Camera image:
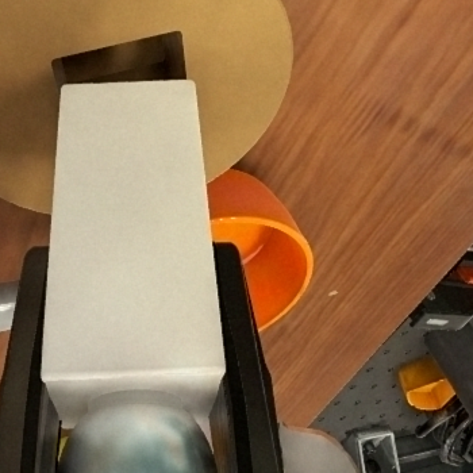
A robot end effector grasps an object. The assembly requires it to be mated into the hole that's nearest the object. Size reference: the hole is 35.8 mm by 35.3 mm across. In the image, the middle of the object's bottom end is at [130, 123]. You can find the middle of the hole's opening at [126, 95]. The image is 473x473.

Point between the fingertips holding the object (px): [132, 265]
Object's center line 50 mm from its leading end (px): [134, 352]
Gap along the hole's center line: 6 mm
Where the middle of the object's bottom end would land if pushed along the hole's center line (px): [125, 106]

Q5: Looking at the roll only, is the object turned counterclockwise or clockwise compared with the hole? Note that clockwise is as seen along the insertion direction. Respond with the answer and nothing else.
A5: Clockwise

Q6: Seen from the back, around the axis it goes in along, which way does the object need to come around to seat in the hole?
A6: Counterclockwise

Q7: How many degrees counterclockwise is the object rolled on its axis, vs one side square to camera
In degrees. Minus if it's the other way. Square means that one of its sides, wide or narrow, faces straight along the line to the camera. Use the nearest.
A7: 1

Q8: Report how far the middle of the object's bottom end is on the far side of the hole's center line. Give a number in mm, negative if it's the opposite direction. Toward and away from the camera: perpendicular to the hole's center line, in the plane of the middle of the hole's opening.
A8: 4

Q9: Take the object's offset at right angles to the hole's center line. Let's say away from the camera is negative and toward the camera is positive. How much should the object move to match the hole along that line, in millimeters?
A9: +4 mm

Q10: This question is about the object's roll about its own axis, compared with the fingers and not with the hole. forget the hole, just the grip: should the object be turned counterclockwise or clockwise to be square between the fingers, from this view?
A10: clockwise

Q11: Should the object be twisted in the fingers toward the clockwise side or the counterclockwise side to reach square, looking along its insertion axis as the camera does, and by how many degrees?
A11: the clockwise side, 2 degrees

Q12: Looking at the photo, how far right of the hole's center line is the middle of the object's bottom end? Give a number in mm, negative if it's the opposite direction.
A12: -1

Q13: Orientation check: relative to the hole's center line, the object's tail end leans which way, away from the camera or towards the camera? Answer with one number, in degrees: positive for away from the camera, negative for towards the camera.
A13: 7

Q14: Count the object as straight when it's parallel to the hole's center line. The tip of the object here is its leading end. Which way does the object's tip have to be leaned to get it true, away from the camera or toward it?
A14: Away

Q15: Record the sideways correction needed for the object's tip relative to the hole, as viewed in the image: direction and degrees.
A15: Left, 11°

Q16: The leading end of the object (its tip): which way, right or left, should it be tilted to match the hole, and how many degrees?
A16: Left, 11°
